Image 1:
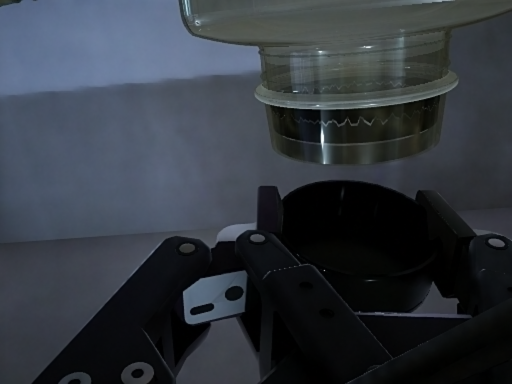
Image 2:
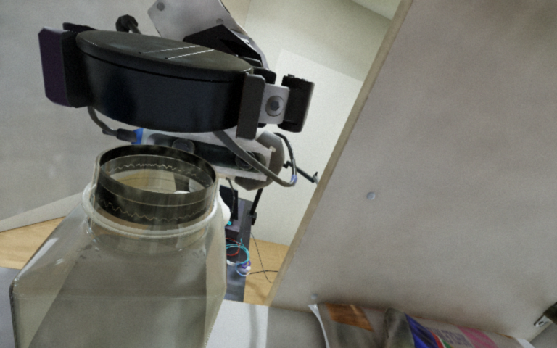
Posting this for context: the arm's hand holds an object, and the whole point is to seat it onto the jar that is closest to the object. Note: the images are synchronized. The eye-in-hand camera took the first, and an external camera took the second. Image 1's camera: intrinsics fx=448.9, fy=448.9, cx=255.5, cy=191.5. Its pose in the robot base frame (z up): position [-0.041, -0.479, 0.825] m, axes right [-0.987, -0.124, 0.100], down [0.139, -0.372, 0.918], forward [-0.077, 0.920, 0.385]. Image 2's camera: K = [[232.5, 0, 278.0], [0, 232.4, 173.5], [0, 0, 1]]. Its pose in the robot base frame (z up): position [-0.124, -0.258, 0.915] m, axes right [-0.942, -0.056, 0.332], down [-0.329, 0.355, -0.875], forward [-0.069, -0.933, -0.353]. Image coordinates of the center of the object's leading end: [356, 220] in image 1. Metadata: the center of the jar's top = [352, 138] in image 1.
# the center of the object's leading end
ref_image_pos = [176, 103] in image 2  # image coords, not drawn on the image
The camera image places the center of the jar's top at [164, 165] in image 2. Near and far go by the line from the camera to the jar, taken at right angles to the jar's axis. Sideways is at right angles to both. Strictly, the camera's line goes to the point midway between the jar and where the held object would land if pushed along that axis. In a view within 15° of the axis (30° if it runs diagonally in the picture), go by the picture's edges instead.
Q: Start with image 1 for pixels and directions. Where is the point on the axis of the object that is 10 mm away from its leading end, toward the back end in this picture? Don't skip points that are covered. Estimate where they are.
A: [352, 244]
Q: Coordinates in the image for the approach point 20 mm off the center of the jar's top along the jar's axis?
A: [353, 199]
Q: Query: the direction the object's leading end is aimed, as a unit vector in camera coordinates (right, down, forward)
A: [0.02, -0.85, -0.53]
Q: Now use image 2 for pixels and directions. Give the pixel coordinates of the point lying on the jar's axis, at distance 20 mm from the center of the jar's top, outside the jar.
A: [171, 123]
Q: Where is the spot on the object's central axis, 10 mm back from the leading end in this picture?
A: [176, 77]
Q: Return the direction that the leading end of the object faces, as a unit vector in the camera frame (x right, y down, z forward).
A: [-0.22, 0.83, 0.51]
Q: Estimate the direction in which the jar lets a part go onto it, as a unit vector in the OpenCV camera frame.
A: [-0.33, 0.88, 0.35]
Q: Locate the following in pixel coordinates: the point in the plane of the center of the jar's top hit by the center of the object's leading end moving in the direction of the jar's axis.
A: [165, 168]
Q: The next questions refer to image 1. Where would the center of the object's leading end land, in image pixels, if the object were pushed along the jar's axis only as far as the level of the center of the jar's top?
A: [355, 135]
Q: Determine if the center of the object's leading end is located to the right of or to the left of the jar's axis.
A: right
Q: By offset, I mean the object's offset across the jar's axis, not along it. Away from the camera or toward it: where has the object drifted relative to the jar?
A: Away from it
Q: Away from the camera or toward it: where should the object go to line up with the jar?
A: Toward it
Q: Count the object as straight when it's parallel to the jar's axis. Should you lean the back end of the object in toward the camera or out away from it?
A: toward
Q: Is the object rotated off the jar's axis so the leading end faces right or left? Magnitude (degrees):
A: 9 deg right
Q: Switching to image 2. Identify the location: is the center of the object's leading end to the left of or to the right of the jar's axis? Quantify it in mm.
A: 1 mm right
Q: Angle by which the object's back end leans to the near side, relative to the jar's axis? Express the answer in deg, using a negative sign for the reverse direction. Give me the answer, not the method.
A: 7
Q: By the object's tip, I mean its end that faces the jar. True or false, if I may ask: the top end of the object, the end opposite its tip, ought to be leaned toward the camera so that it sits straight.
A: False
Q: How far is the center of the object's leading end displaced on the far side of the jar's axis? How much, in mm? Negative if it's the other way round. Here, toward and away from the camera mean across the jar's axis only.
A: -3
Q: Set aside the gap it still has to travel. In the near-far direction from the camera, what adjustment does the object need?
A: Move it farther from the camera.
